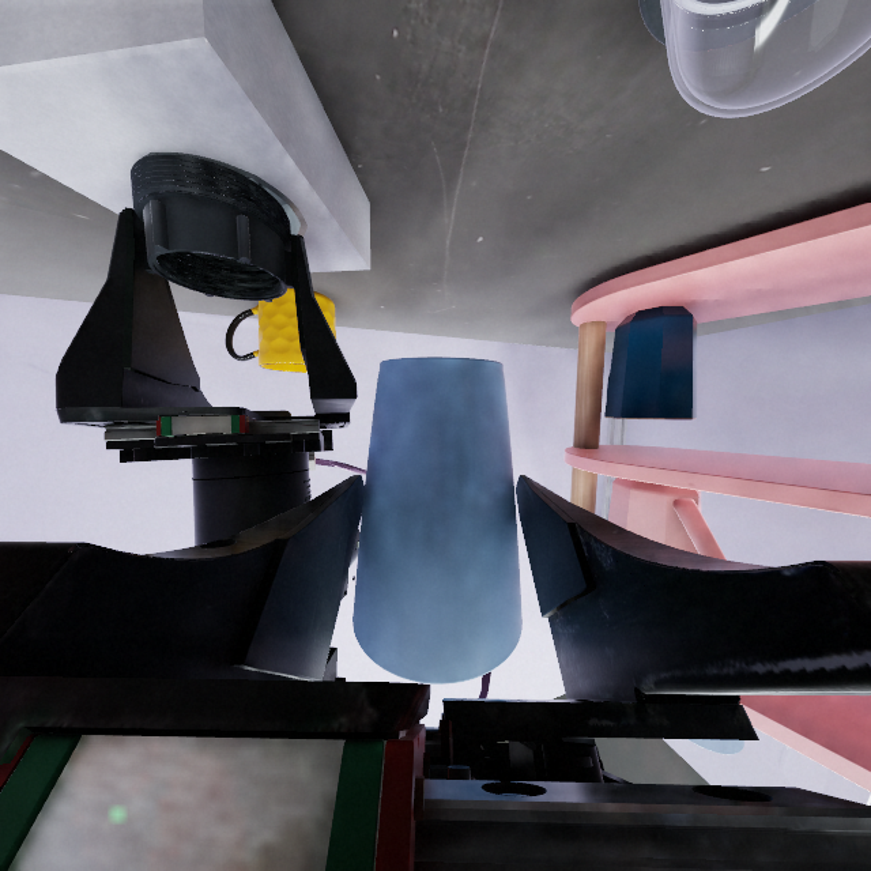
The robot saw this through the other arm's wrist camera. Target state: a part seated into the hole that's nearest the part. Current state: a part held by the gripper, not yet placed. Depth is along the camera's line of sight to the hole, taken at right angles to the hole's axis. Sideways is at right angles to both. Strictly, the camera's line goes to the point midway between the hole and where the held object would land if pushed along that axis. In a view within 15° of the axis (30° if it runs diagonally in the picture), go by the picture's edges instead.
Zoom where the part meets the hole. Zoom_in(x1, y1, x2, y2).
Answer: zoom_in(40, 60, 390, 410)
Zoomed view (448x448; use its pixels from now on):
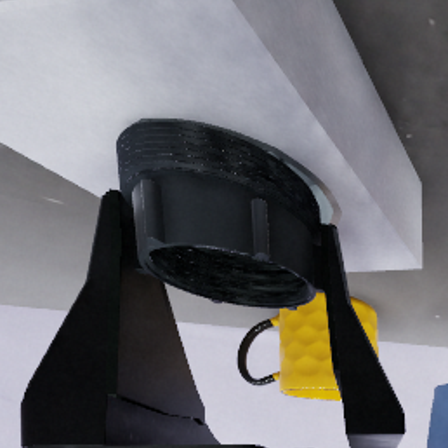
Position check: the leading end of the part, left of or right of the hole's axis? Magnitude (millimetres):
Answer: left, 4.3 mm
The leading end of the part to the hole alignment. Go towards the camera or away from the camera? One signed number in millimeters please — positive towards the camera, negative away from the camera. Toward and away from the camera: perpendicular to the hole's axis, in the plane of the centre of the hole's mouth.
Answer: -3.4
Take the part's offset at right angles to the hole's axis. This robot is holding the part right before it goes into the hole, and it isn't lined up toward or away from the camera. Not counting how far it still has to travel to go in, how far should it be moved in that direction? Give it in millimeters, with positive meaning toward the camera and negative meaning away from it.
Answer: -3.4 mm
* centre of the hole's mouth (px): (243, 193)
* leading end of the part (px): (229, 185)
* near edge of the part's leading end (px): (224, 129)
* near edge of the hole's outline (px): (242, 139)
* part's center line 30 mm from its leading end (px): (235, 275)
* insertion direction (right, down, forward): [0.01, -1.00, -0.09]
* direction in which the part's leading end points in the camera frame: [-0.01, -1.00, -0.08]
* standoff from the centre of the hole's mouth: 0.7 mm
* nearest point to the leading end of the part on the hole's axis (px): (243, 195)
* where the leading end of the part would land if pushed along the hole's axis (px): (229, 183)
